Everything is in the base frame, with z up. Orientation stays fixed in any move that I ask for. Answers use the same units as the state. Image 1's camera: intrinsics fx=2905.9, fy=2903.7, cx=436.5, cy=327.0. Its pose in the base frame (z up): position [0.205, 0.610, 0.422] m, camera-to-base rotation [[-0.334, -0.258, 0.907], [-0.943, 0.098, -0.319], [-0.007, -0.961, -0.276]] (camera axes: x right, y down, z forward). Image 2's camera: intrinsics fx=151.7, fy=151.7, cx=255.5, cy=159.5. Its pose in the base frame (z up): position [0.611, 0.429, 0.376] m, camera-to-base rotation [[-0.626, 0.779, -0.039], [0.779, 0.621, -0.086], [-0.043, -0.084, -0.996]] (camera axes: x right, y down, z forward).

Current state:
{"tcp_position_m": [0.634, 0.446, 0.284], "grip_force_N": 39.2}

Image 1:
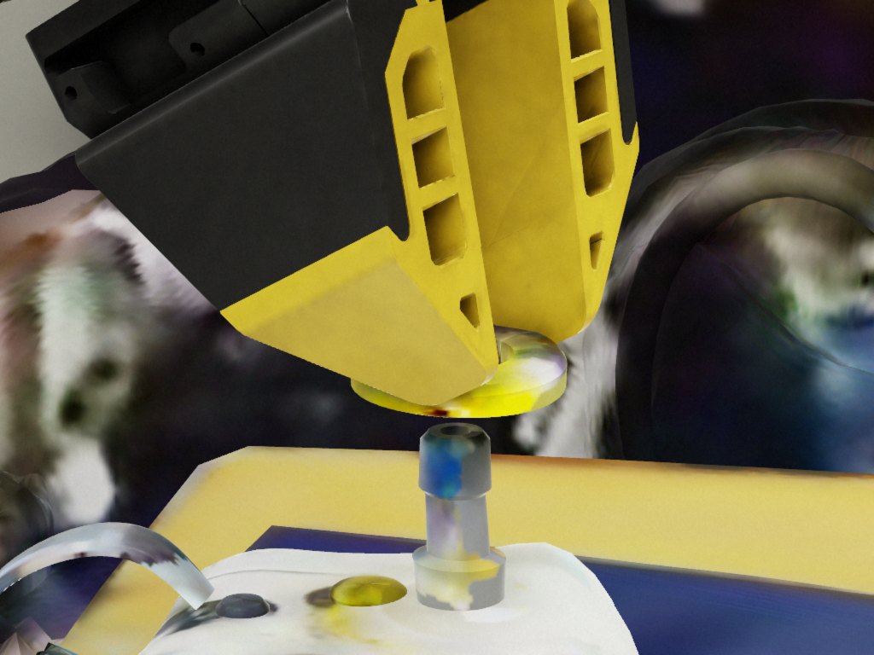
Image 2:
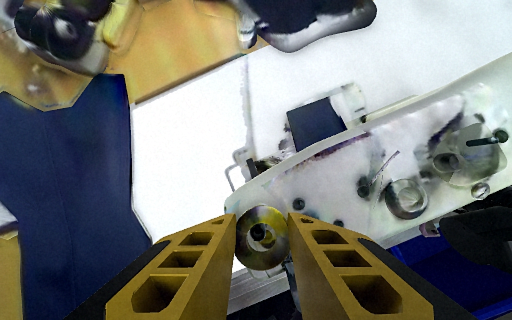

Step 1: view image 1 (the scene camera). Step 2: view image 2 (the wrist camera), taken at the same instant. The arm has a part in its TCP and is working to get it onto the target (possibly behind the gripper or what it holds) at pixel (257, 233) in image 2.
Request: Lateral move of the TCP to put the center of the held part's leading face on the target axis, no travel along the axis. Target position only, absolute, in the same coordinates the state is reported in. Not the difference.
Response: [0.637, 0.446, 0.284]

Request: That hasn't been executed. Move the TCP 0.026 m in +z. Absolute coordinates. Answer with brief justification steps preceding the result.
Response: Now at [0.634, 0.446, 0.284]
Move by [0.000, 0.000, 0.026]
x: 0.634 + 0.000 = 0.634
y: 0.446 + 0.000 = 0.446
z: 0.284 + 0.026 = 0.310
Answer: [0.634, 0.446, 0.310]
